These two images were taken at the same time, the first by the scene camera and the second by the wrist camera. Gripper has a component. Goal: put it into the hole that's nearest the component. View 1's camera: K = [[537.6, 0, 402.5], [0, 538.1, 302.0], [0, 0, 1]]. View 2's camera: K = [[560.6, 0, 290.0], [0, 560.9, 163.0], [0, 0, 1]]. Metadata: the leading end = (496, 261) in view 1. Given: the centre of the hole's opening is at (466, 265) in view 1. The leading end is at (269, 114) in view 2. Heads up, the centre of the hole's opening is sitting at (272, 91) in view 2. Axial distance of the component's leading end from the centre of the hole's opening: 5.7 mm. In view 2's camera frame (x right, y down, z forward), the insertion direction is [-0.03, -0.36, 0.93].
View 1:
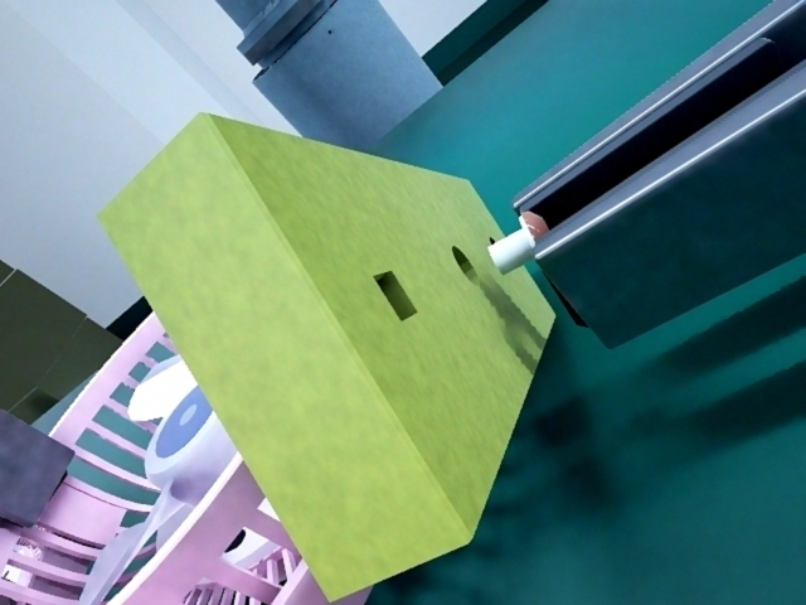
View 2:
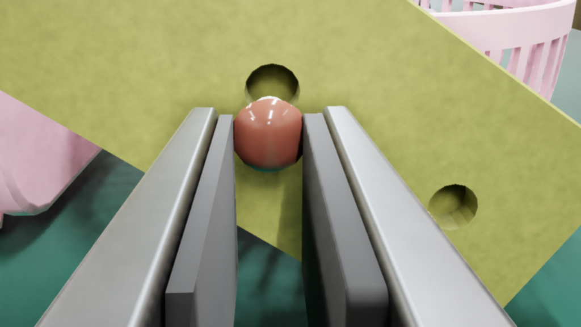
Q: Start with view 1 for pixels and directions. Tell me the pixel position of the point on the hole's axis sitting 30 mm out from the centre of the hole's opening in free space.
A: (595, 181)

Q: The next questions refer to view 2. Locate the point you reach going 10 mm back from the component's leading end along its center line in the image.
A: (270, 138)

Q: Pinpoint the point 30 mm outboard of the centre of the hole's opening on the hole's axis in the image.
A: (273, 145)

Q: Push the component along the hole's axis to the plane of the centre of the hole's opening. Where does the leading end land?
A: (269, 105)

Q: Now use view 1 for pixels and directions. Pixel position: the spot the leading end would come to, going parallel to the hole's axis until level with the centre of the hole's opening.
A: (473, 275)

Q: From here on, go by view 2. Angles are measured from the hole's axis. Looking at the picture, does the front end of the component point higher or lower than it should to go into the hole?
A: higher

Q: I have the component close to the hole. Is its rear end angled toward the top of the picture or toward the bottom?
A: Bottom

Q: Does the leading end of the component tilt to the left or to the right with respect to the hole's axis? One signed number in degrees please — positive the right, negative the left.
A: 0

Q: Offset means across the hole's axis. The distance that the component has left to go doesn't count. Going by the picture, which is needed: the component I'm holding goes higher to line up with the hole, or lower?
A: higher

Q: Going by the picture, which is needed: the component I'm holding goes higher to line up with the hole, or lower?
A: higher

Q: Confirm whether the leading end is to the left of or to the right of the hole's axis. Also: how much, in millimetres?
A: left, 0.5 mm

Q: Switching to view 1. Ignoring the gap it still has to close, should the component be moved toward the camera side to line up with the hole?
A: Yes

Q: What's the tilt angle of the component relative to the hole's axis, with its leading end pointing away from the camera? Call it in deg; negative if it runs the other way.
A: -3
